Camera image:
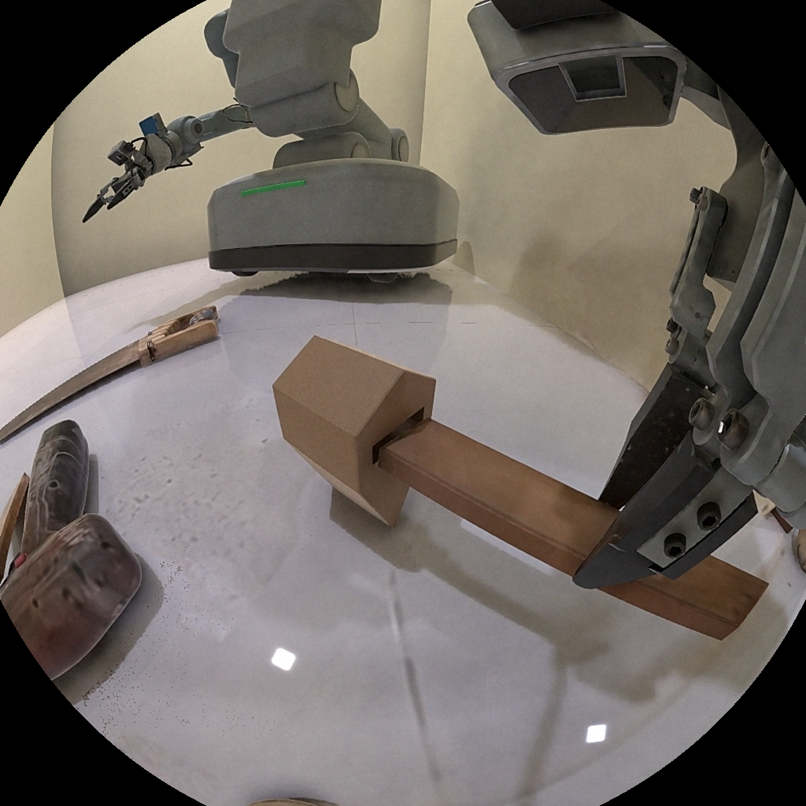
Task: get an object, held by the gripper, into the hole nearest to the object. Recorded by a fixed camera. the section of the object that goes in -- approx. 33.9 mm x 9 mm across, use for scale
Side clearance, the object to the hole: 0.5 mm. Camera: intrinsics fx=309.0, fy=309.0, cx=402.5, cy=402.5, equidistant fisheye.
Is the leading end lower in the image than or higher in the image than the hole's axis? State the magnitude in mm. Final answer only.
lower, 1.3 mm
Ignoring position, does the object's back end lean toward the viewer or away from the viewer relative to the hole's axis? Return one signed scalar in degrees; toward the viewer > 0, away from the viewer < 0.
1
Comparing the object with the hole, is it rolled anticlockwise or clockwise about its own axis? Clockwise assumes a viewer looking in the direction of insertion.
clockwise
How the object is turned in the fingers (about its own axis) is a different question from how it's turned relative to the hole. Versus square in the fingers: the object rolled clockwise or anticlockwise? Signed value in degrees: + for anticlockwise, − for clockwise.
-9
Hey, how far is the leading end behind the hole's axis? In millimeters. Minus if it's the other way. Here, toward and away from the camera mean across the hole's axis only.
-1.0
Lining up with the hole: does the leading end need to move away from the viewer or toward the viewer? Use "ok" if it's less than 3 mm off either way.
ok
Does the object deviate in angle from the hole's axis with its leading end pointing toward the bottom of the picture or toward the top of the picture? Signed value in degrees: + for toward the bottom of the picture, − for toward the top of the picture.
-1
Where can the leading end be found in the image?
(403, 439)
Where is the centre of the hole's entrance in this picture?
(400, 433)
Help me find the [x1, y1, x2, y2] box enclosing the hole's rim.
[372, 405, 424, 465]
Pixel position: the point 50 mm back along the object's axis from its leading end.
(515, 498)
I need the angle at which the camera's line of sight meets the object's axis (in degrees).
64°
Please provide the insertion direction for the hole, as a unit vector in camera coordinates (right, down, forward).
[-0.80, -0.37, 0.47]
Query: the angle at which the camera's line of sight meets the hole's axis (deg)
64°
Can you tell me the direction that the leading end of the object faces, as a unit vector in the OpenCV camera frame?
[-0.79, -0.38, 0.49]
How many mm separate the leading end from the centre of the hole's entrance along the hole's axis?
2.8 mm
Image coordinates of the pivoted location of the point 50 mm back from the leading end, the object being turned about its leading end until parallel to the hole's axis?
(516, 496)
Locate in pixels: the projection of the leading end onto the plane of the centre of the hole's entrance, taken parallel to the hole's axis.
(397, 436)
